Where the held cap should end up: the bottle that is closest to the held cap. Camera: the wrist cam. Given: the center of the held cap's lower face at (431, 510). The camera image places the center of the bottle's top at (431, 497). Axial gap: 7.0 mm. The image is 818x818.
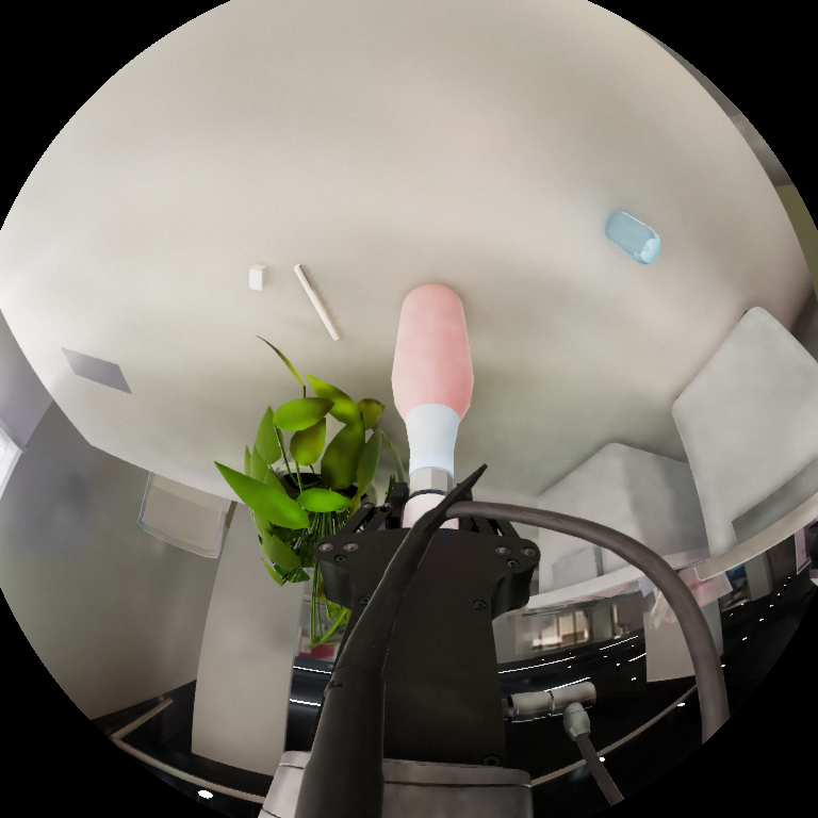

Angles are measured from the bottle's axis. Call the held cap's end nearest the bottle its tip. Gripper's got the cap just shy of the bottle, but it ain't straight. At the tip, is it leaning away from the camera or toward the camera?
Away
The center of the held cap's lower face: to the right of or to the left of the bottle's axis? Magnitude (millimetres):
0.3 mm right
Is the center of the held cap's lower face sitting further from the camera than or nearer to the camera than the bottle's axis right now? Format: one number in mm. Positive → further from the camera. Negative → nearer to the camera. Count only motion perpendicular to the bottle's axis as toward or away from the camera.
2.0
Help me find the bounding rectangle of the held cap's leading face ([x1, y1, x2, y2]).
[404, 493, 458, 525]
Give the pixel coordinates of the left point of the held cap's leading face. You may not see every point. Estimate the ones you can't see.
(404, 509)
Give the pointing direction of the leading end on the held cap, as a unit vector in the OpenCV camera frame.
[0.08, -0.56, 0.82]
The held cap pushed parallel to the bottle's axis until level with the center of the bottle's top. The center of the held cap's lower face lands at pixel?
(431, 499)
